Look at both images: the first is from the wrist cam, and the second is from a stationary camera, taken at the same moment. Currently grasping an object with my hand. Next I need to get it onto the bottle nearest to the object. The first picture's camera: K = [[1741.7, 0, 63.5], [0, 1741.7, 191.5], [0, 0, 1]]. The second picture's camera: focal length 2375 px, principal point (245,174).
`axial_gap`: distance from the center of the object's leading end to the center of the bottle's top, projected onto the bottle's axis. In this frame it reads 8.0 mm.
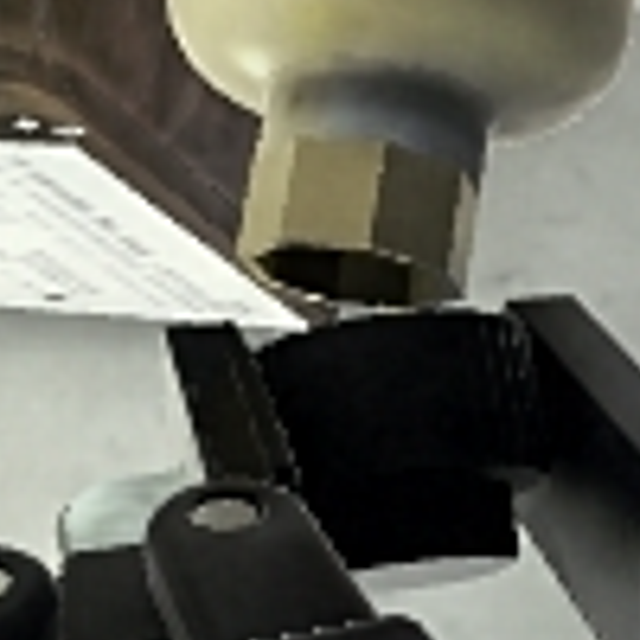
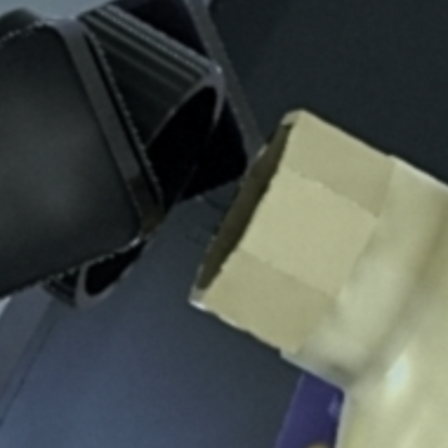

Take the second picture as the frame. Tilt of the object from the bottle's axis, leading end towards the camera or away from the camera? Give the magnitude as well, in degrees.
18° towards

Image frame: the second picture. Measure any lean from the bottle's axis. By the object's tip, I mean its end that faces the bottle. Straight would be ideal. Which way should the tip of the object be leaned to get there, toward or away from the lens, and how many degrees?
Away from the lens, 18°

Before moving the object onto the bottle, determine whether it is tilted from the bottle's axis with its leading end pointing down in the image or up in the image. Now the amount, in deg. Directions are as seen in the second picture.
2° down

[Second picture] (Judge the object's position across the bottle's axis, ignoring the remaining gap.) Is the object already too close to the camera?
No

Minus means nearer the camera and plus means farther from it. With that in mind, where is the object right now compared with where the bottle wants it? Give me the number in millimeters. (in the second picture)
+4.2 mm
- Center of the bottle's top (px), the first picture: (349,277)
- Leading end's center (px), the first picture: (376,353)
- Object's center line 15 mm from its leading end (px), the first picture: (403,513)
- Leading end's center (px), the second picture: (152,191)
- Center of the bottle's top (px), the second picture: (243,206)
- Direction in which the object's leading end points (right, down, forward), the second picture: [0.85, 0.50, -0.18]
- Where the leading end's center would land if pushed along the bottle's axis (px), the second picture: (224,230)
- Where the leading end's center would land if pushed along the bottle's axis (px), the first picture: (388,272)
